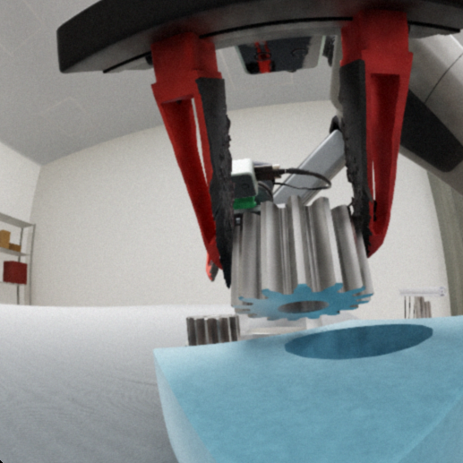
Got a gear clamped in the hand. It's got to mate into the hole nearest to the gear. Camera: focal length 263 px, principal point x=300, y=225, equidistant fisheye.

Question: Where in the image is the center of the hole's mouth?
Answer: x=358, y=338

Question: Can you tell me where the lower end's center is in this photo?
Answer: x=303, y=307

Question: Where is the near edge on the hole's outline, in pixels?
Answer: x=370, y=357

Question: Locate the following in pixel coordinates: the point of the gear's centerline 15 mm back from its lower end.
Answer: x=299, y=261

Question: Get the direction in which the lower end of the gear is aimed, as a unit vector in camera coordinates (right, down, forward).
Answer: [0.08, 0.85, -0.52]

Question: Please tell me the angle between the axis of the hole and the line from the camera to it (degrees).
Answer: 78

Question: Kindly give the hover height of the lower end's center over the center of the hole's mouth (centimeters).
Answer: 1.10

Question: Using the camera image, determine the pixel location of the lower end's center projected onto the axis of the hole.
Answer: x=355, y=302

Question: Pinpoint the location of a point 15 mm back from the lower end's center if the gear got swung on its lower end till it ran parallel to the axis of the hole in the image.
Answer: x=298, y=258

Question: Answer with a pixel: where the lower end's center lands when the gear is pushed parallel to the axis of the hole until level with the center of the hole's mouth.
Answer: x=306, y=343

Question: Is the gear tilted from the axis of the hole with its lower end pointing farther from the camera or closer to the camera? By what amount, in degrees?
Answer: 17° closer

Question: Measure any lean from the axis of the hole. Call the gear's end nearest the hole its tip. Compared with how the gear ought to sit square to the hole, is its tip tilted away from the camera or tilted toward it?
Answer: Toward it

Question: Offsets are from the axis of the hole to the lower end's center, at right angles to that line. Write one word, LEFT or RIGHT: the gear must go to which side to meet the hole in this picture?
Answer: RIGHT

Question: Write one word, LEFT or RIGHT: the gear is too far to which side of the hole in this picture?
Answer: LEFT

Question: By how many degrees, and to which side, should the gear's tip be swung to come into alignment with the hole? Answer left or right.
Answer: 2 degrees, left

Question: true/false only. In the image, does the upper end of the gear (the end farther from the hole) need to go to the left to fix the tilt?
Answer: false
